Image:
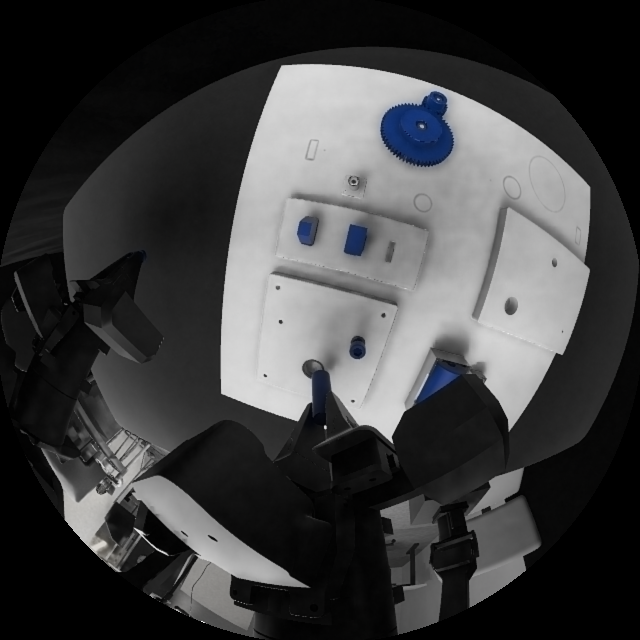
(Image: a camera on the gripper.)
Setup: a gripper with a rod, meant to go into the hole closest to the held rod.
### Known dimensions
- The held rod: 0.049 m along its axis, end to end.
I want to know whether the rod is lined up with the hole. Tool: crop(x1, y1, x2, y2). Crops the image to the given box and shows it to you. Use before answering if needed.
crop(260, 330, 360, 430)
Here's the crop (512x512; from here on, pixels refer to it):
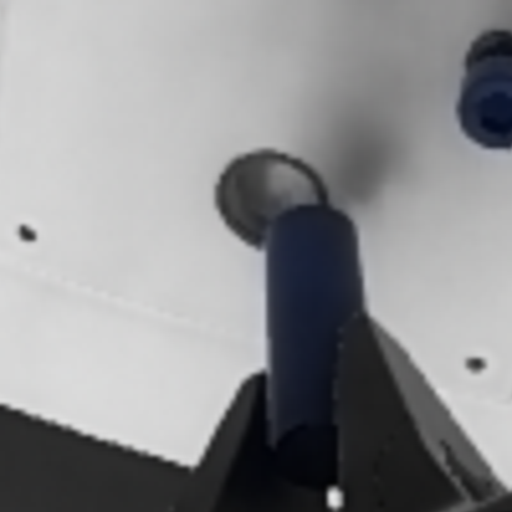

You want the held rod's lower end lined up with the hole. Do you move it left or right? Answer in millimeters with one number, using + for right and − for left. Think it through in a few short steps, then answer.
Leading end at (310, 238), hole at (272, 203)
Gap along the axis ≈ 9.4 mm
Pushed straight in, it lands at (319, 210)
Its miss has a component of 46.9 px right
Scale that way ≈ 5.57 px/mm
Offset = 46.9 / 5.57 = 8.4 mm
Final answer: -8.4

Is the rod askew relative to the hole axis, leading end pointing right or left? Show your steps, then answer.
Leading end at (310, 238)
30 mm back along its center line: (320, 362)
If it were straight, that would be at (277, 342)
The difference has a component of 48.1 px right
At about 6.63 px/mm, that's 48.1 / 6.63 = 7.3 mm
Its back end leans asin(7.3 / 30) = 14° that way, so its leading end points left
Final answer: Left
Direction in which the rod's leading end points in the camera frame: [-0.05, -0.43, 0.90]
